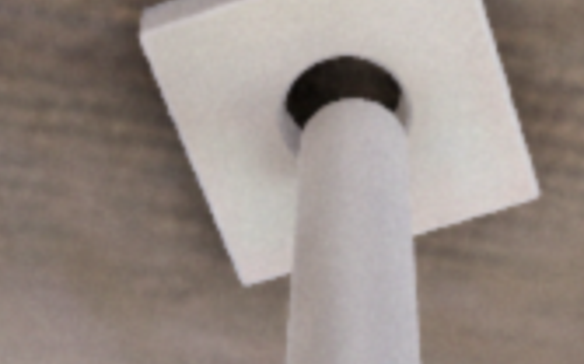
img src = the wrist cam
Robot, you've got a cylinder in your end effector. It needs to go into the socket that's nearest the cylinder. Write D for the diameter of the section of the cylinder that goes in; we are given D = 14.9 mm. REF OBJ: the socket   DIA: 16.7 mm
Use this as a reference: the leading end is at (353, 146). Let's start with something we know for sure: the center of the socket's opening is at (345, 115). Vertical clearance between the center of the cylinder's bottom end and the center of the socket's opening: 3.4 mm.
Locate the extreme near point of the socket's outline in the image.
(338, 57)

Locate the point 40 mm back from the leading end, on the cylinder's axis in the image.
(357, 303)

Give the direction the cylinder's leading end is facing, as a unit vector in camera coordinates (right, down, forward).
[0.03, -0.49, 0.87]

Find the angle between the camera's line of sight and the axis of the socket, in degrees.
26 deg

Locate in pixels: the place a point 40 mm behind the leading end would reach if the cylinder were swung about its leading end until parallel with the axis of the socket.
(371, 299)

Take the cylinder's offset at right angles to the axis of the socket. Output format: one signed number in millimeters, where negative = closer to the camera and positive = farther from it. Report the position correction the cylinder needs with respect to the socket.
-3.3

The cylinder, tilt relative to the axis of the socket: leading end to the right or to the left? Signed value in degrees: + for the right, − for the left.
2

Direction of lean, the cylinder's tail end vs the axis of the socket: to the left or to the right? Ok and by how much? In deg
Left, 2 deg
